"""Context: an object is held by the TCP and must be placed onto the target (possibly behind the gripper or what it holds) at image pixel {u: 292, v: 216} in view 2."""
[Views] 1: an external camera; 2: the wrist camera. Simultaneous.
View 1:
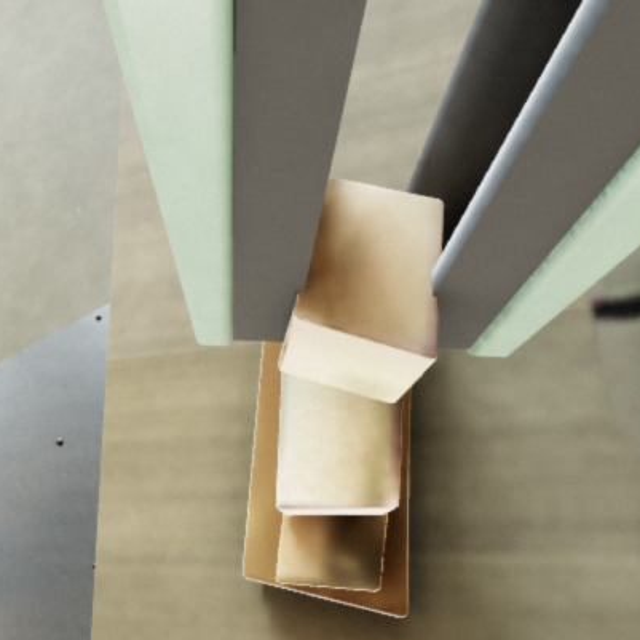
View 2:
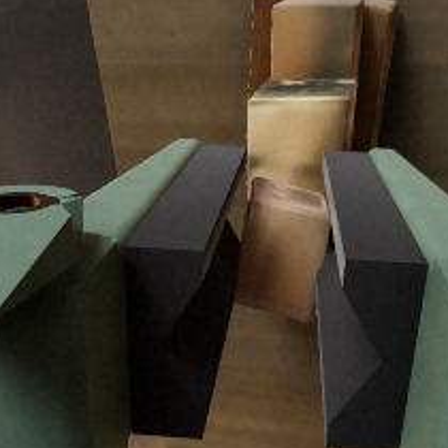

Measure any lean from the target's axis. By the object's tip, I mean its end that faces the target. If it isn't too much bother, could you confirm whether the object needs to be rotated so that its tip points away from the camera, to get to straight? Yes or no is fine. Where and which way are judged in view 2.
No

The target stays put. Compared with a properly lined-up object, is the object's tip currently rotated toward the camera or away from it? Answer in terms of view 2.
The tip is rotated 10° away from the camera.

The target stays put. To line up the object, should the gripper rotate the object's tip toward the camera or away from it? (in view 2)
Rotate the tip 10° toward the camera.

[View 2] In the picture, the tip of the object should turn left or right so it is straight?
right

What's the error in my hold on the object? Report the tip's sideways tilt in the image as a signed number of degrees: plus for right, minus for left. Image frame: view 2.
-7°
